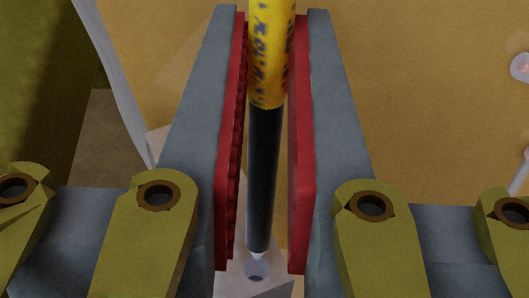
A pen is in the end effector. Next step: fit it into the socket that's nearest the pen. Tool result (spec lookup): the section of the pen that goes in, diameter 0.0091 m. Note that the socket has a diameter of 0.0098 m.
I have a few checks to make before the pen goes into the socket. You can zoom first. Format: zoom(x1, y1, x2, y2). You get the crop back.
zoom(200, 198, 300, 298)
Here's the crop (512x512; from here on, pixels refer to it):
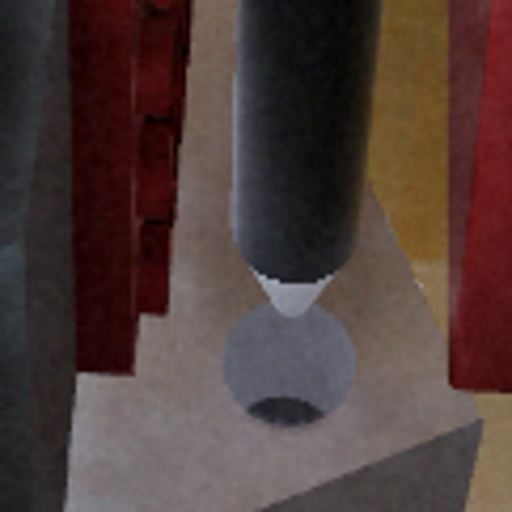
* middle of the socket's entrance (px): [288, 362]
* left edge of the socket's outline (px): [221, 357]
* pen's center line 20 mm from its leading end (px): [298, 183]
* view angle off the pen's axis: 25 deg
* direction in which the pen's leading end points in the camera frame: [-0.04, 0.58, 0.81]
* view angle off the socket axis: 21 deg
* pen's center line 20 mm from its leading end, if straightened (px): [298, 198]
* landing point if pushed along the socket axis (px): [290, 314]

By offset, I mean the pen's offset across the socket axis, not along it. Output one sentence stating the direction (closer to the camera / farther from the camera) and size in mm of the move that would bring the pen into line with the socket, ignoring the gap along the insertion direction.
Move it 3.7 mm closer to the camera.

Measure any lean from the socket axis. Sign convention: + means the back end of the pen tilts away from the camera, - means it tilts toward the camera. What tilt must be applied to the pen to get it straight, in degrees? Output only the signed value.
-3

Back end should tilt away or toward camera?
toward
